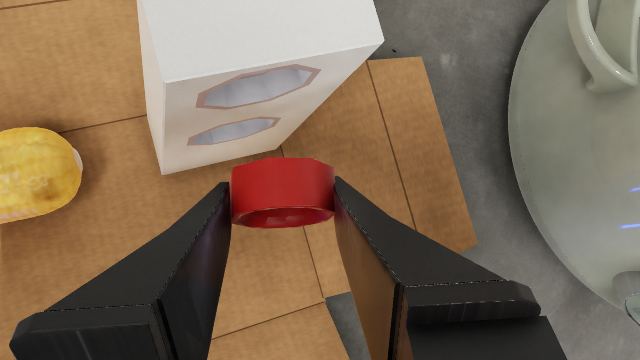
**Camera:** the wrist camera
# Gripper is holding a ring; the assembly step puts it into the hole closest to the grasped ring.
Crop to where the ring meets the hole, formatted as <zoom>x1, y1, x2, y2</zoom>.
<zoom>130, 30, 380, 280</zoom>
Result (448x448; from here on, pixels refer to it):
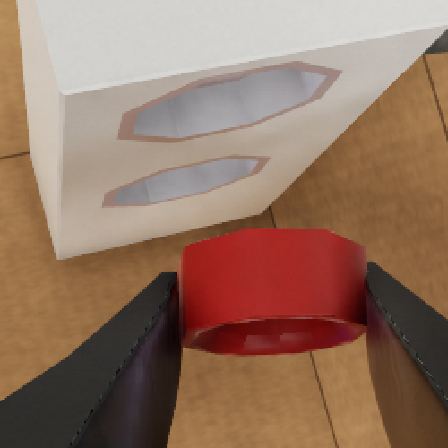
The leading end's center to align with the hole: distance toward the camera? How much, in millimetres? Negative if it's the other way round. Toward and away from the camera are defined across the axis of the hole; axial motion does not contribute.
2.7
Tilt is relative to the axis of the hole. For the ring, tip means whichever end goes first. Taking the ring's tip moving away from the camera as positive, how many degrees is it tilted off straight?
11.4°
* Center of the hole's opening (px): (229, 105)
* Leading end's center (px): (270, 256)
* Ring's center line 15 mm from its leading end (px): (274, 337)
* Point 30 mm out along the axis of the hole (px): (272, 266)
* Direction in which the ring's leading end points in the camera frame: [-0.07, -0.96, 0.27]
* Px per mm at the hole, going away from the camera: 1.4
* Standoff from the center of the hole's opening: 27.8 mm
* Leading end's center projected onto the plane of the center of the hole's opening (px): (230, 108)
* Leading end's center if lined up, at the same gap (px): (269, 254)
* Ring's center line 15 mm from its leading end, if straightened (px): (292, 336)
